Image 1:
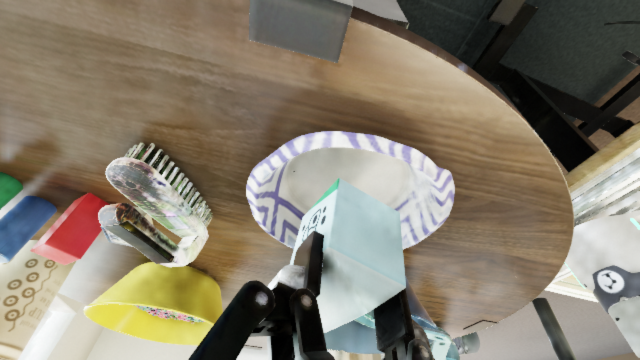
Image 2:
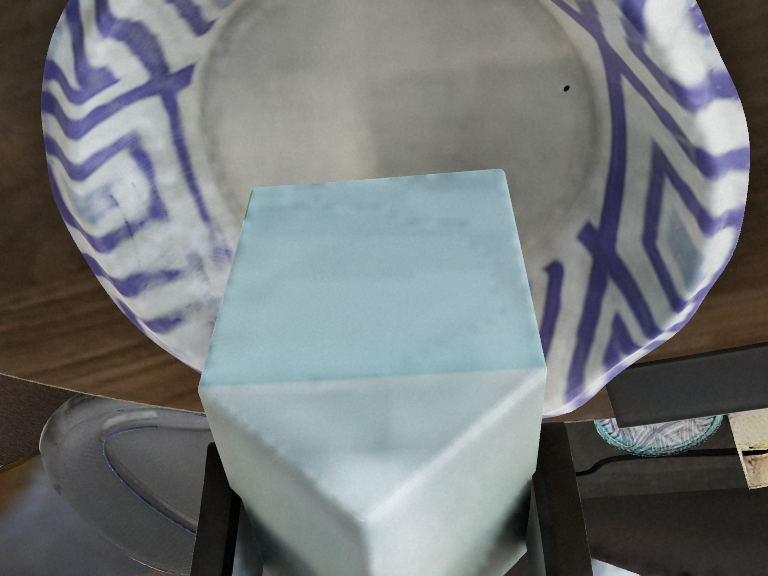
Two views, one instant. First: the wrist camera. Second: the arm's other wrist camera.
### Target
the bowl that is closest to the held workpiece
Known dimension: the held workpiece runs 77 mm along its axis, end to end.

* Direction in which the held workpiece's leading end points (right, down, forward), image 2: [0.01, -0.65, 0.76]
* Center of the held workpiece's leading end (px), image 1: (348, 213)
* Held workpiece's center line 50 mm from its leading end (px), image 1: (341, 278)
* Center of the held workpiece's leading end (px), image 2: (387, 274)
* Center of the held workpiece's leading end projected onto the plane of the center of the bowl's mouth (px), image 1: (348, 208)
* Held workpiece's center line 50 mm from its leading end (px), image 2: (384, 463)
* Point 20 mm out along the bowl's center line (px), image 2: (364, 297)

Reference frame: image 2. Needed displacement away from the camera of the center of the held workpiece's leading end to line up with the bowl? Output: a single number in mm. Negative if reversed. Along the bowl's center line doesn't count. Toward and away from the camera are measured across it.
-5.4

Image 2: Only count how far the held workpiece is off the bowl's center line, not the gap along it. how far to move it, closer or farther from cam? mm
closer, 5.4 mm
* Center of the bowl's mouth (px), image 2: (376, 237)
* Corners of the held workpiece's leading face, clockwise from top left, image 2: (252, 182), (504, 166), (500, 350), (293, 360)
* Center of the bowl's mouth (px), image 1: (347, 213)

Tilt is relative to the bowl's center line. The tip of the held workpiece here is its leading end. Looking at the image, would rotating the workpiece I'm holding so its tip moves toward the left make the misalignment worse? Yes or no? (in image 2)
Yes
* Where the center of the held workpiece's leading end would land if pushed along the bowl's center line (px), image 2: (390, 259)

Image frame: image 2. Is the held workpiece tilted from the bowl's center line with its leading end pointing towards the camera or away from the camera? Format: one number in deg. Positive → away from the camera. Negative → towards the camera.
1
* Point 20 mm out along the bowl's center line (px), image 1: (347, 236)

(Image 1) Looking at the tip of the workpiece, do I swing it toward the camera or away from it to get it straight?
Toward
